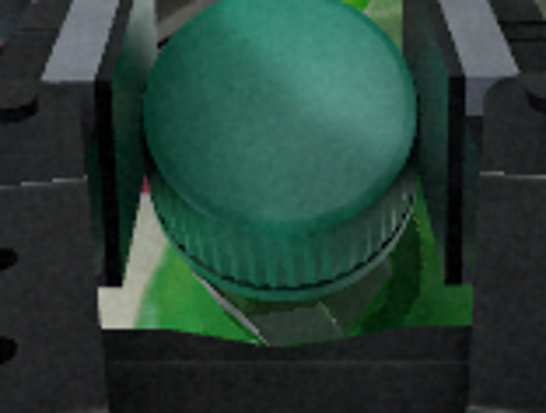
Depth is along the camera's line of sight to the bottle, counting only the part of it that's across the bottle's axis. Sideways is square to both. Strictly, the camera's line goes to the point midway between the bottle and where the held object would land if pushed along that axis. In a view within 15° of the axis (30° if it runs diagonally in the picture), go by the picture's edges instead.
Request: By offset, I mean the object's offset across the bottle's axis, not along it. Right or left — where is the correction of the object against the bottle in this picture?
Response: Left
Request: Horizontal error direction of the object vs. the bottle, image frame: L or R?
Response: R
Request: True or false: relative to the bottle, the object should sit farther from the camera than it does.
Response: True
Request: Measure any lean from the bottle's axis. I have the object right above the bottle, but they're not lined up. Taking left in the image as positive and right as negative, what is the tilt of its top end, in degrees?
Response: -12°
